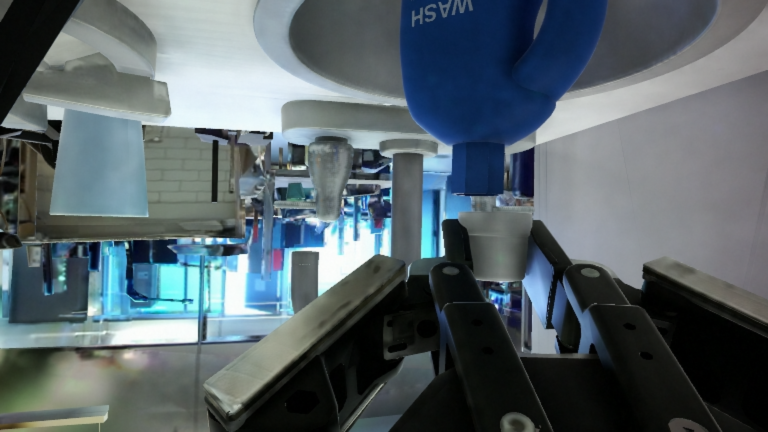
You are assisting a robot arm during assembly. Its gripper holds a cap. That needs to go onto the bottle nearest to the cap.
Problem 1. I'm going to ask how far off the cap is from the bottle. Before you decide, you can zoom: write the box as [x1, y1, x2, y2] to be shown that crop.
[400, 160, 550, 310]
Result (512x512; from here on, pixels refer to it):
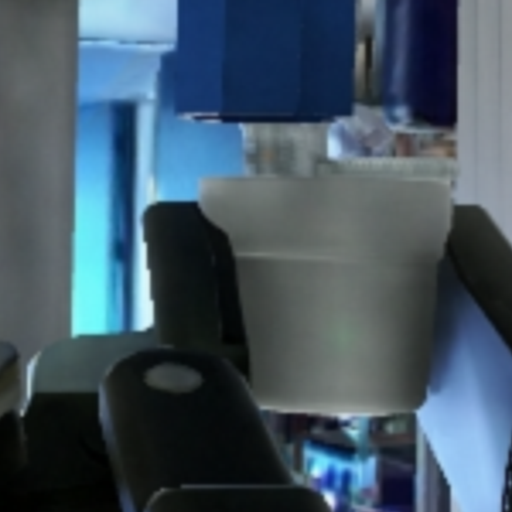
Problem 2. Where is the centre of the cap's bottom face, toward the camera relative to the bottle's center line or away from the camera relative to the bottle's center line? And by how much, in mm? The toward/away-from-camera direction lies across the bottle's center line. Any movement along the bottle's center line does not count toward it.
Hard to tell from this view: somewhere between 23.0 mm toward and 1.0 mm toward. I'd look again from closer, or from another side.
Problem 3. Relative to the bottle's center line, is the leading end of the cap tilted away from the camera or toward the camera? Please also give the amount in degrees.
0 degrees
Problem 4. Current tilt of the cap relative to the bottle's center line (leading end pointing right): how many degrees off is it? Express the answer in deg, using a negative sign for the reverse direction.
0
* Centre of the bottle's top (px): (264, 119)
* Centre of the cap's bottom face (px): (323, 179)
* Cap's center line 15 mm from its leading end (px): (320, 325)
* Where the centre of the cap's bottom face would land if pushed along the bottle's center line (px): (324, 113)
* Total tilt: 0 degrees
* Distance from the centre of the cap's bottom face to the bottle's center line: 11.3 mm
